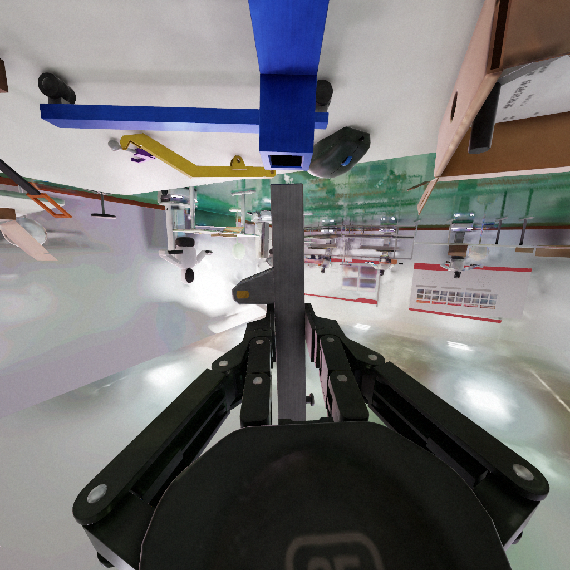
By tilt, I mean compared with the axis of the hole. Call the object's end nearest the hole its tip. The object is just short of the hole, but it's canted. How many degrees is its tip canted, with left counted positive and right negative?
+3.3°
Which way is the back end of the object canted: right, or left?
It's canted right.
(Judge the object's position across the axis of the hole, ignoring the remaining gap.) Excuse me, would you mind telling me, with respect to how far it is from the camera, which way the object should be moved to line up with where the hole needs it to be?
Farther from the camera
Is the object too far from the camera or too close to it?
Too close to the camera, by 6.9 mm.
